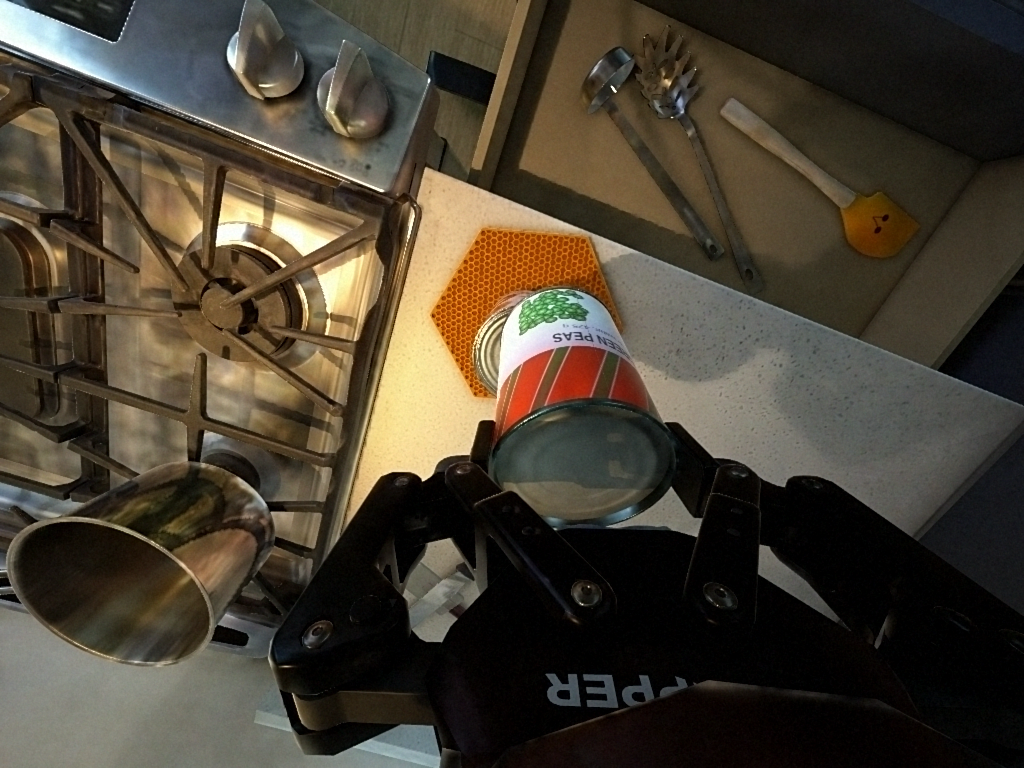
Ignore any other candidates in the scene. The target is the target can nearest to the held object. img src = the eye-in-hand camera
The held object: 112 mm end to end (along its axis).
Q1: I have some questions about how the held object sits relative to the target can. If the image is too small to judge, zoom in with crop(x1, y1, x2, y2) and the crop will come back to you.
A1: crop(340, 150, 740, 550)
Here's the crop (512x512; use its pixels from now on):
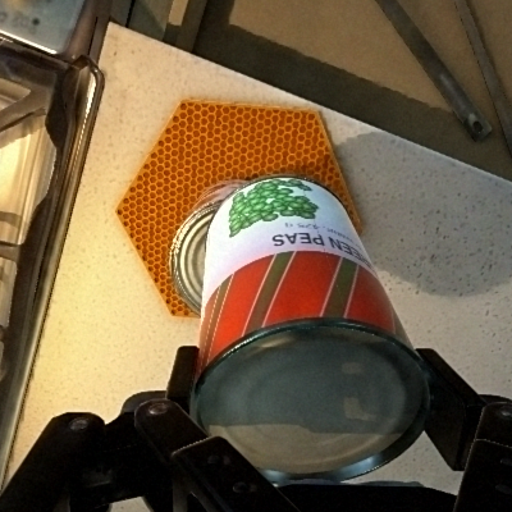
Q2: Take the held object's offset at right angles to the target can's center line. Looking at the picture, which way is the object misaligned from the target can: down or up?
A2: Up
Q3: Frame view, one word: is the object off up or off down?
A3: up
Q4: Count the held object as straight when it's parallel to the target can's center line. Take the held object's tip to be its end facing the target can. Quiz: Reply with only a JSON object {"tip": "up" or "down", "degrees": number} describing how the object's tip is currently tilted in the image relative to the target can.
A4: {"tip": "up", "degrees": 15.8}
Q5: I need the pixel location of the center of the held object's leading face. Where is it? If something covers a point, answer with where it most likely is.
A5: [278, 244]
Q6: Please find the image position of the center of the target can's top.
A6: [235, 266]
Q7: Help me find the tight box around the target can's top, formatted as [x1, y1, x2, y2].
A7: [168, 198, 302, 327]
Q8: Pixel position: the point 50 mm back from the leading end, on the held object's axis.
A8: [288, 301]
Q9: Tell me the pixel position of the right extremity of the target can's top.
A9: [303, 266]
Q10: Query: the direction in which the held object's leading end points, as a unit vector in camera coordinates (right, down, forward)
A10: [0.01, -0.58, 0.82]
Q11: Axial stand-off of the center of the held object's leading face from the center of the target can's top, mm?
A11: Can't tell exactly at this size: probably 9 to 36 mm. A closer look would settle it.
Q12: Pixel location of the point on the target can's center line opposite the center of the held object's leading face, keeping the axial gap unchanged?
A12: [235, 272]
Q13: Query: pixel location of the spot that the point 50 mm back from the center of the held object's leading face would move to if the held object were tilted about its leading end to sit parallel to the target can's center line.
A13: [288, 272]
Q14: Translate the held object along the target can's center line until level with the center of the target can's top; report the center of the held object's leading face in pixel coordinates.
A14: [276, 239]
